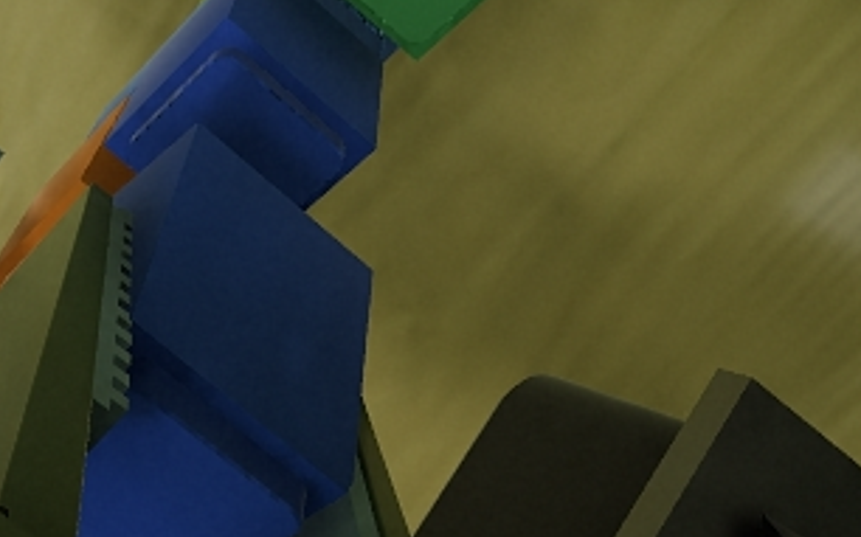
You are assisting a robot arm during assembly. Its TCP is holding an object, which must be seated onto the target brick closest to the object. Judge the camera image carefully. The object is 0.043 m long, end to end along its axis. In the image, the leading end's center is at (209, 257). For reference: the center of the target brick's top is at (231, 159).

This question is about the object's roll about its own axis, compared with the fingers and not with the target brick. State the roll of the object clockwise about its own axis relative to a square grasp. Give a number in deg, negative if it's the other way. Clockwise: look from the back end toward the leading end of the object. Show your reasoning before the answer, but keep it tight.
Across its leading end, its midline runs from (123, 186) to (292, 326)
Square in the fingers, that would run from (120, 188) to (295, 323)
So it's rolled about 2° clockwise
Answer: +2
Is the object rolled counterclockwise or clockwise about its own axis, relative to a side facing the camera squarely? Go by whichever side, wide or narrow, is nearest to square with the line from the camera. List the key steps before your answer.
Across its leading end, its midline runs from (123, 186) to (292, 326)
Square to the camera, that would run from (99, 225) to (320, 290)
So it's rolled about 30° clockwise
Answer: Clockwise
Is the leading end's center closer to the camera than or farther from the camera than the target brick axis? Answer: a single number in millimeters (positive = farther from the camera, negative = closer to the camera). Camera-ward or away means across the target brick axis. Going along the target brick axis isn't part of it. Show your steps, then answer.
Leading end at (209, 257), target brick at (231, 159)
Gap along the axis ≈ 27.5 mm
Pushed straight on, it lands at (237, 170)
Its miss has a component of 8.7 px farther from the camera
Scale that way ≈ 5.52 px/mm
Offset = 8.7 / 5.52 = 1.6 mm
Answer: +1.6
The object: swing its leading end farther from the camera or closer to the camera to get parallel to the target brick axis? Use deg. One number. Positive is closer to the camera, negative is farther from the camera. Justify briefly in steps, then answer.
If it were straight, the object would be seen about 32° from end-on
It's seen about 40° from end-on
Its back end leans 40 - 32 = 8° farther from the camera, so its leading end points closer to the camera
Answer: -8
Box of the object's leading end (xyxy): [55, 120, 374, 376]
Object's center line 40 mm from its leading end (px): (146, 480)
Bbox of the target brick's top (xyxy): [115, 47, 353, 263]
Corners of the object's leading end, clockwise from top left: (55, 245), (198, 120), (374, 270), (218, 376)
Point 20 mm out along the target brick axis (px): (211, 219)
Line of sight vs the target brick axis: 27 deg
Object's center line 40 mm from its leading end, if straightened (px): (149, 442)
